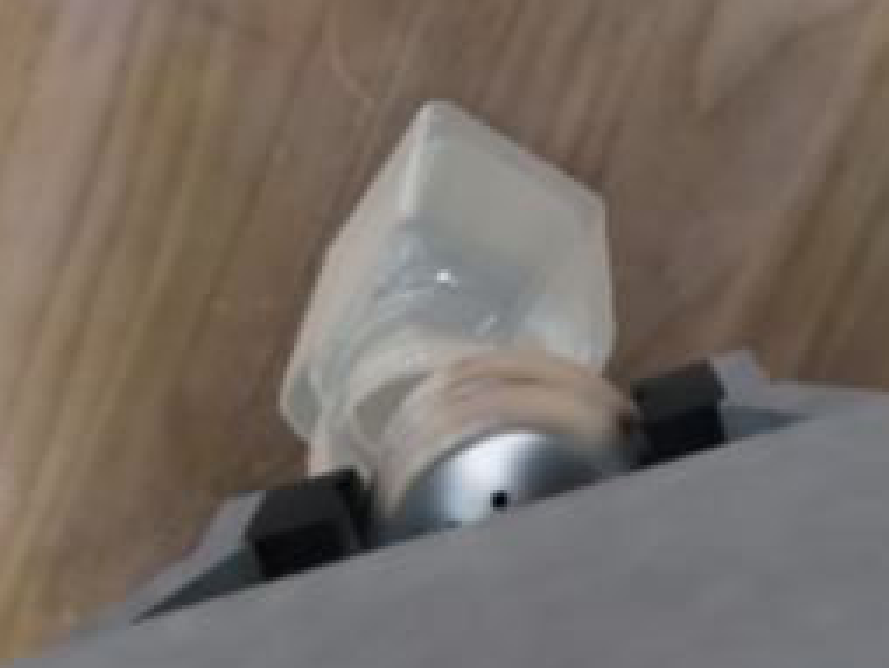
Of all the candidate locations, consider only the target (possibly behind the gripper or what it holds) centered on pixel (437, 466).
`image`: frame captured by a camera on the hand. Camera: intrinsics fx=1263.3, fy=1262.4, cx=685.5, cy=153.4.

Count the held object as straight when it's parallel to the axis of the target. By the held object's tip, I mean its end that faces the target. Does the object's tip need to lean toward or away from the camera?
It needs to lean toward the camera.

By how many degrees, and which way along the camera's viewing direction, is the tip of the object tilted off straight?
7.3° away from the camera

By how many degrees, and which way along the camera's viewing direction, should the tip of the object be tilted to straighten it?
7.3° toward the camera

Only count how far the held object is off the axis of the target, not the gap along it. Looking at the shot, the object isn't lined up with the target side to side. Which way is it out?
Right

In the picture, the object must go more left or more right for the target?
More left

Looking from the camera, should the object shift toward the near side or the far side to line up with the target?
Far side
